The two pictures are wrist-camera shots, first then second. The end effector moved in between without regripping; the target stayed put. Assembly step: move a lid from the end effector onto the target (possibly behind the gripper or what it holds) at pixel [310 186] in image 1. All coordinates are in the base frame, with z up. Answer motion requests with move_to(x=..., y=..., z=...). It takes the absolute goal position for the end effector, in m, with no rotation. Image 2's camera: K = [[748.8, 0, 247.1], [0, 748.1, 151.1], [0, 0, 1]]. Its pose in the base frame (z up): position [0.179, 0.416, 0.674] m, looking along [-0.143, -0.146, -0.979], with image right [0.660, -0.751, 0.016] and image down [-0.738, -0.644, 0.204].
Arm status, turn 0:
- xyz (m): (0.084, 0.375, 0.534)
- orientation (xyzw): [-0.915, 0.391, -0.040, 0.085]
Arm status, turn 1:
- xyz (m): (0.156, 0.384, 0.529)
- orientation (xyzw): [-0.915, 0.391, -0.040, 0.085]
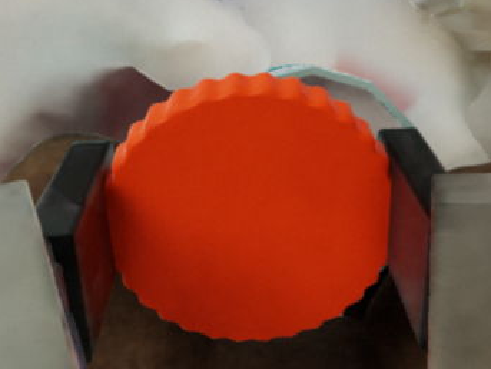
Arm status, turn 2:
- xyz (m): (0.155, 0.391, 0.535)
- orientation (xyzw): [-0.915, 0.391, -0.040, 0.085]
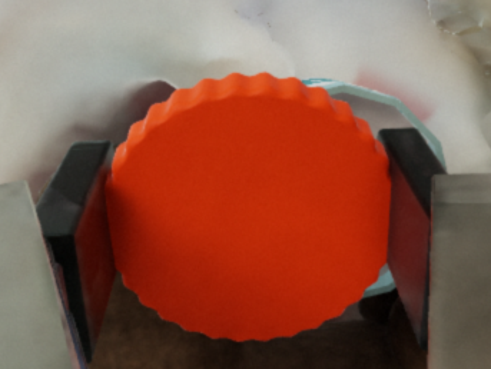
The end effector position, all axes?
(0.155, 0.391, 0.535)
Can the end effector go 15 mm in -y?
move_to(x=0.155, y=0.376, z=0.535)
